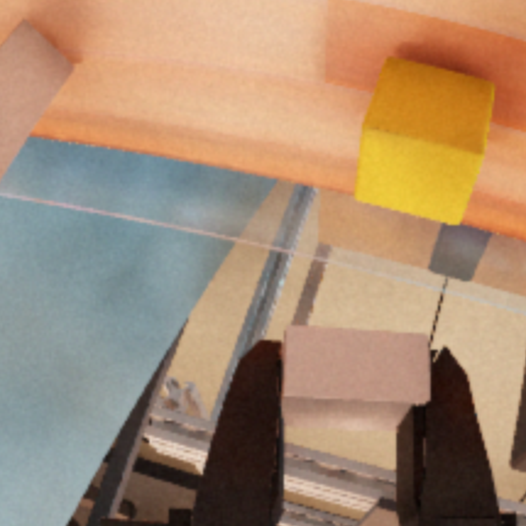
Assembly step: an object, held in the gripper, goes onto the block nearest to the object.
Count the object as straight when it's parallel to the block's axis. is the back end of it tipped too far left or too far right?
right

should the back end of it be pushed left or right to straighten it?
left
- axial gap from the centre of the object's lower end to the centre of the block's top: 48.5 mm

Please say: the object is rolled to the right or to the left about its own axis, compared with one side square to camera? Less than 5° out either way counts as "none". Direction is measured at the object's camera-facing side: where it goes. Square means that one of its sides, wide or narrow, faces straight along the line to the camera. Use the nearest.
right
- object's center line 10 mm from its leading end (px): (346, 395)

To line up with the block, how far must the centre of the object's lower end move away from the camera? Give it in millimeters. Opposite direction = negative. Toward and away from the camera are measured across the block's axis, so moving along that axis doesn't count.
-4.4

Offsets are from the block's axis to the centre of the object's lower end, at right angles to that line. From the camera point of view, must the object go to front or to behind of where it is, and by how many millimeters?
To front, 4.4 mm
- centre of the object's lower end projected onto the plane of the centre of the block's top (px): (393, 186)
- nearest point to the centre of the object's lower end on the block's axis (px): (370, 348)
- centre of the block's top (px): (413, 180)
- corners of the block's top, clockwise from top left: (360, 125), (485, 156), (459, 228), (352, 201)

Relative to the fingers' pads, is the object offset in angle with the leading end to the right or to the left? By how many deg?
left, 0.1°
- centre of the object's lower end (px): (347, 351)

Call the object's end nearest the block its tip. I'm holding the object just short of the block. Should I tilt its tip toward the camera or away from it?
Away from the camera.

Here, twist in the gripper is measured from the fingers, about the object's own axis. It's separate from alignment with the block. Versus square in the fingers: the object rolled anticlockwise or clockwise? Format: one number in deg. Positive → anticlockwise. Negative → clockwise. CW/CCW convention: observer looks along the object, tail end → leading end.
-5.7

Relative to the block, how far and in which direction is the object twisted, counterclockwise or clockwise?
It's twisted 6.4° clockwise.

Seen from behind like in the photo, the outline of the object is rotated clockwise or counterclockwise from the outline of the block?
clockwise
